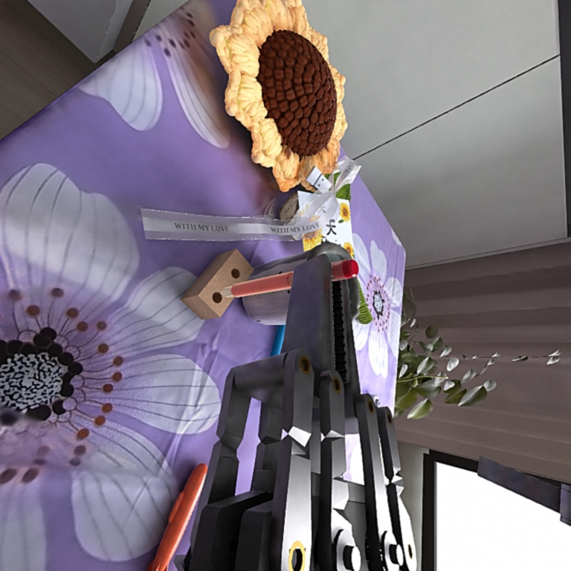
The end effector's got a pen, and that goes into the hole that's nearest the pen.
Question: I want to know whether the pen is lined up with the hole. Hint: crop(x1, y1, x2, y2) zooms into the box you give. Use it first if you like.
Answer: crop(160, 240, 260, 340)
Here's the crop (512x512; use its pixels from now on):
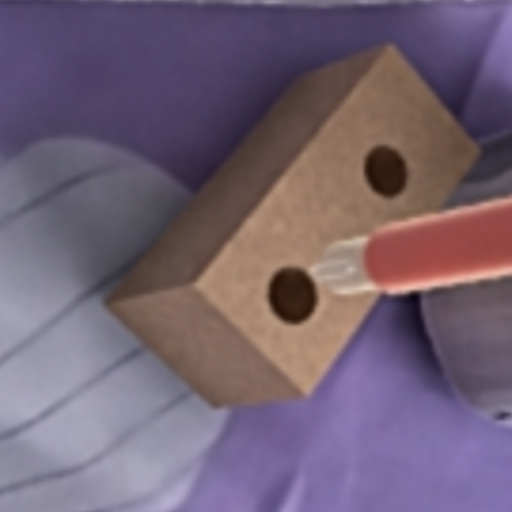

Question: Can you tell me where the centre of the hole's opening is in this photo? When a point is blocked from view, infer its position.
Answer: [292, 295]

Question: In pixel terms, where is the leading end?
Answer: [313, 273]

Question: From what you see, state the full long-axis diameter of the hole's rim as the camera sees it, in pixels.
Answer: 59 px

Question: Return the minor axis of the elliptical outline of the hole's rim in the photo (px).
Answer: 50 px

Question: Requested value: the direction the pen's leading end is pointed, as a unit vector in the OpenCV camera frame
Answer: [-0.73, 0.13, 0.67]

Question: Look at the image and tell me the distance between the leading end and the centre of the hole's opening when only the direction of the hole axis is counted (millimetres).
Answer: 5 mm

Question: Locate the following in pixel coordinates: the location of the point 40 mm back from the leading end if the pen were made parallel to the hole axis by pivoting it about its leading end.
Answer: [473, 238]

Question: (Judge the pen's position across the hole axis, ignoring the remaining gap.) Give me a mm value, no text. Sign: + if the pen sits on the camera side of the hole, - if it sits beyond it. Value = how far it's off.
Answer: -2

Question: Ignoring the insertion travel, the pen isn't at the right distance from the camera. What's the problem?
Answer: It's too far from the camera.

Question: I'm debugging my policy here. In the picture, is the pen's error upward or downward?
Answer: Upward
